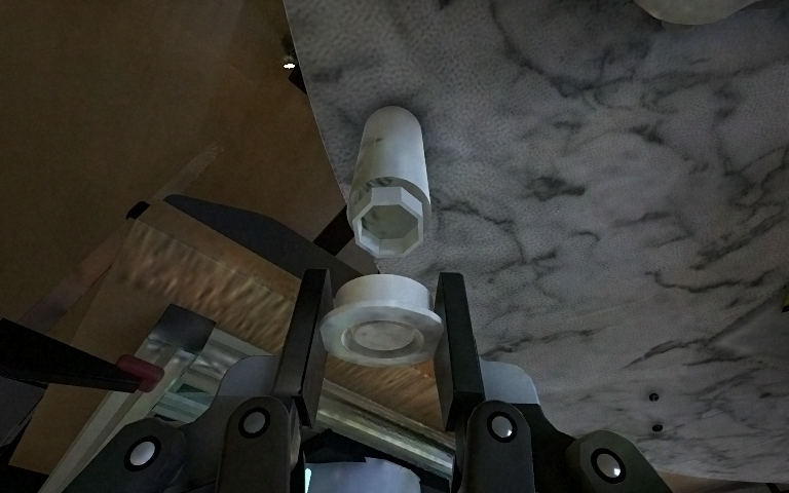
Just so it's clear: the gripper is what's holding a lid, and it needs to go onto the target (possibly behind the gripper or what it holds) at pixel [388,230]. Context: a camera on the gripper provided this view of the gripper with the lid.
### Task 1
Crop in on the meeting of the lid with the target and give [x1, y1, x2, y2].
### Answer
[250, 110, 500, 360]
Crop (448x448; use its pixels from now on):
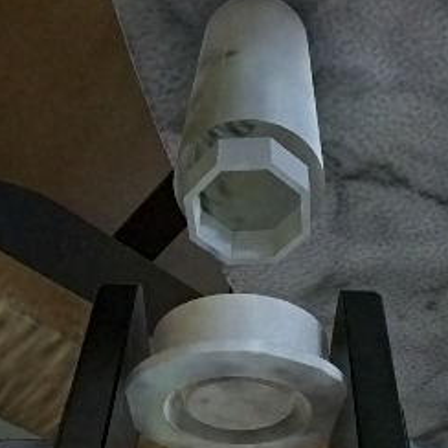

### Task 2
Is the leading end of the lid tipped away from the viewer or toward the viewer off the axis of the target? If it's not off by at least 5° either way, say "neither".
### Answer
Toward

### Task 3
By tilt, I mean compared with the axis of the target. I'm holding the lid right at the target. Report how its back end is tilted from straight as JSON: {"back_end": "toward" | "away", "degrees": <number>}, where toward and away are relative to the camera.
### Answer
{"back_end": "away", "degrees": 11}

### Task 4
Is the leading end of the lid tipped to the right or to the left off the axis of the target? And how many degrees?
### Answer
Left, 1°

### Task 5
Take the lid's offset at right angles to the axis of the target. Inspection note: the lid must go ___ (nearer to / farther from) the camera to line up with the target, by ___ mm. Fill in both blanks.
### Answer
Nearer to, 12.3 mm

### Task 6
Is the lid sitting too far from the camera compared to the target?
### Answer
Yes

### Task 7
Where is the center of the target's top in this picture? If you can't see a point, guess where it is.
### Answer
[248, 216]

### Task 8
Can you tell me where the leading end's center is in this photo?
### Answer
[240, 344]

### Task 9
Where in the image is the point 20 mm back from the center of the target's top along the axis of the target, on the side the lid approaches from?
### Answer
[244, 293]

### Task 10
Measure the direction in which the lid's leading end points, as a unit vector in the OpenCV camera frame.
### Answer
[0.01, -0.76, 0.65]

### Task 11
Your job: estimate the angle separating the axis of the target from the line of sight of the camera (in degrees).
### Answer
36°

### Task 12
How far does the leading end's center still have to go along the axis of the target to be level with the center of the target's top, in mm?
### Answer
18.7 mm

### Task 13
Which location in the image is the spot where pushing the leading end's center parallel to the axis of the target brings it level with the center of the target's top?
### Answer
[243, 270]

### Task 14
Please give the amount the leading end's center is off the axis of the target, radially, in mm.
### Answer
12.3 mm
